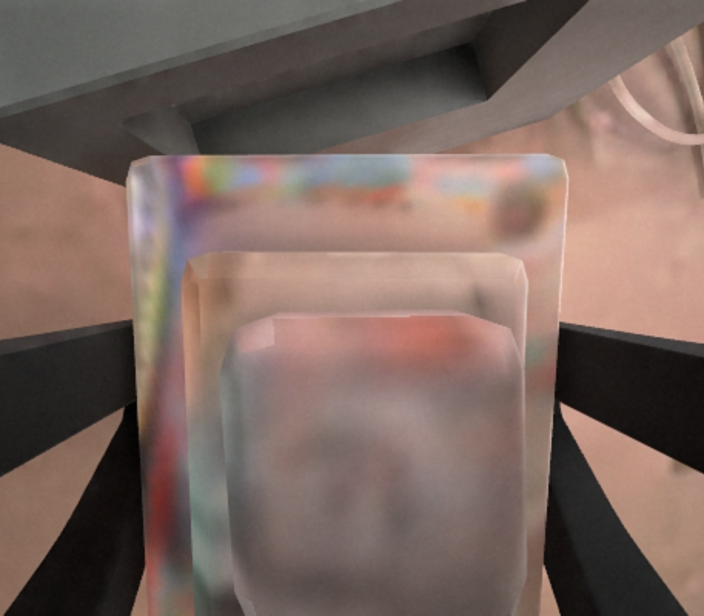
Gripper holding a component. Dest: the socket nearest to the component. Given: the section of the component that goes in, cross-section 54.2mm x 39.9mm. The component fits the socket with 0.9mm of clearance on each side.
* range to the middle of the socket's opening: 7.7 cm
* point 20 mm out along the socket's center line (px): [392, 237]
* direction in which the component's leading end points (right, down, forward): [-0.02, -0.99, -0.12]
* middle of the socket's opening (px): [355, 108]
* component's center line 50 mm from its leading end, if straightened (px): [429, 462]
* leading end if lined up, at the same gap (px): [371, 165]
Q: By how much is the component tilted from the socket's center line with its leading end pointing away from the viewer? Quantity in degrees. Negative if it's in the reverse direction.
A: 1
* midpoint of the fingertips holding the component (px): [344, 347]
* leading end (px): [346, 177]
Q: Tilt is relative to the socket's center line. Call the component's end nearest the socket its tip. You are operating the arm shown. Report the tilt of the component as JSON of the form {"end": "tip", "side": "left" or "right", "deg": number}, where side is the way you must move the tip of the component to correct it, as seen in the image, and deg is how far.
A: {"end": "tip", "side": "left", "deg": 16}
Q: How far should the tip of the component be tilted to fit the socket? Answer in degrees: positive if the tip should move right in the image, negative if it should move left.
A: -16°
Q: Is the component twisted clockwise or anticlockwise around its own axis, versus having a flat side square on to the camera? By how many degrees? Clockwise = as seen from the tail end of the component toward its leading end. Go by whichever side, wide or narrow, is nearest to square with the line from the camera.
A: clockwise, 2 degrees
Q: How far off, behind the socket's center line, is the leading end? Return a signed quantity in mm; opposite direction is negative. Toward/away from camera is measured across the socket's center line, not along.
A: 4
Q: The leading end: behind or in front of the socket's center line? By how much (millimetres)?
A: behind, 4 mm
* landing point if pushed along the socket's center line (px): [330, 123]
